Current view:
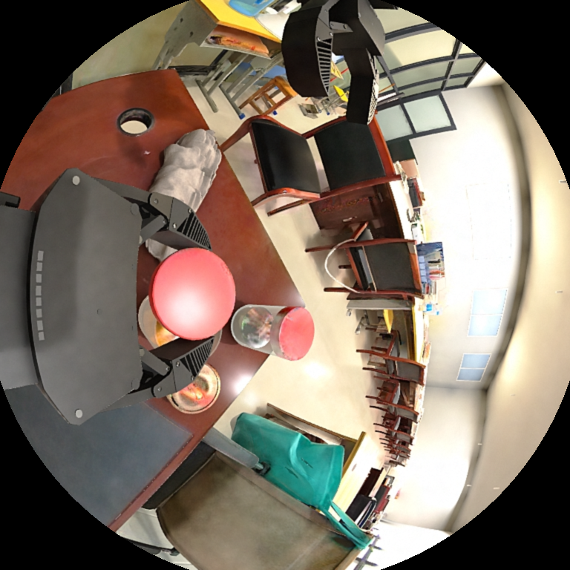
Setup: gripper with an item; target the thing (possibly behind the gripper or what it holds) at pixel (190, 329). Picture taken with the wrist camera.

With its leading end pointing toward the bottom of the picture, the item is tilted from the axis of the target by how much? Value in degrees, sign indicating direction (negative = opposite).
0
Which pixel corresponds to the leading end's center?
(190, 293)
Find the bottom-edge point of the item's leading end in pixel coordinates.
(182, 336)
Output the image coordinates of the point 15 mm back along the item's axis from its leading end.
(197, 293)
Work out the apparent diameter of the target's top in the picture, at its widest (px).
73 px
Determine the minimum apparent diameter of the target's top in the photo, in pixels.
67 px
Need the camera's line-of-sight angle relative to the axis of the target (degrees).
22°
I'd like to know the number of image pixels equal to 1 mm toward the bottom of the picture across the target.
1.2
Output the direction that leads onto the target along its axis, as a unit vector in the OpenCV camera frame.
[-0.72, 0.04, 0.69]
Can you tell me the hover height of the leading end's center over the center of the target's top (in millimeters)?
4.6 mm
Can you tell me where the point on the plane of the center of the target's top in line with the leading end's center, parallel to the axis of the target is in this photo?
(188, 293)
